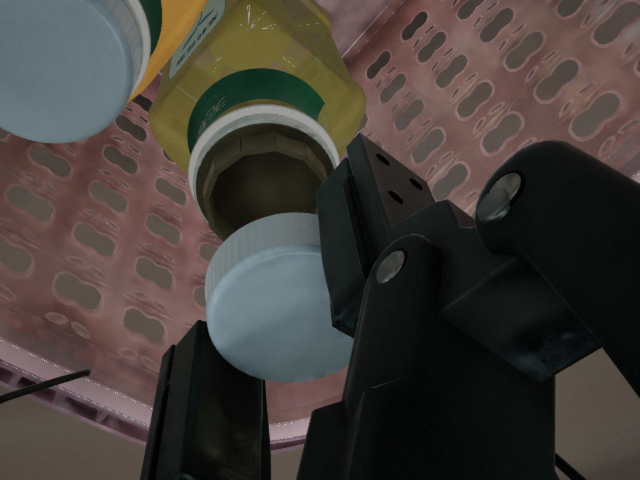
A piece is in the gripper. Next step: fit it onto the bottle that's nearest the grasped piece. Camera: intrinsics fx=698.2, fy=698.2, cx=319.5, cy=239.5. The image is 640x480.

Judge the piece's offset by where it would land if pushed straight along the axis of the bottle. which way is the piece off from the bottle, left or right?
right
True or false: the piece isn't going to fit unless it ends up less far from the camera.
True
